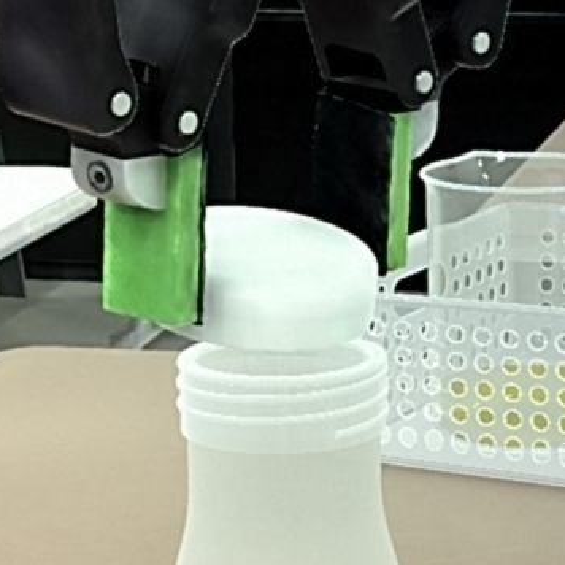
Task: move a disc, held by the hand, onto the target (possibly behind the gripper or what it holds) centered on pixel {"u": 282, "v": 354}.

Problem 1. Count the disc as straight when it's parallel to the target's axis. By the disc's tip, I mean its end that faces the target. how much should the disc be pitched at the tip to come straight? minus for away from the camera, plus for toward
+9°
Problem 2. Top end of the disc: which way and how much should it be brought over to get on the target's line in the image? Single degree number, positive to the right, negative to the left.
-7°
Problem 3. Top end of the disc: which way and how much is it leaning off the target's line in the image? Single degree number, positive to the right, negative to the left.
7°
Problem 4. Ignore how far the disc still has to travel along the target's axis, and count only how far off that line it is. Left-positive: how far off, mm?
6 mm
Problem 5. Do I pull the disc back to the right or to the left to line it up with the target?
right
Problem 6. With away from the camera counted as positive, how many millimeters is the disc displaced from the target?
11 mm
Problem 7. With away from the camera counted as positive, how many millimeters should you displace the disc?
-11 mm
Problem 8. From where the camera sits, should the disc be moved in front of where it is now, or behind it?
in front
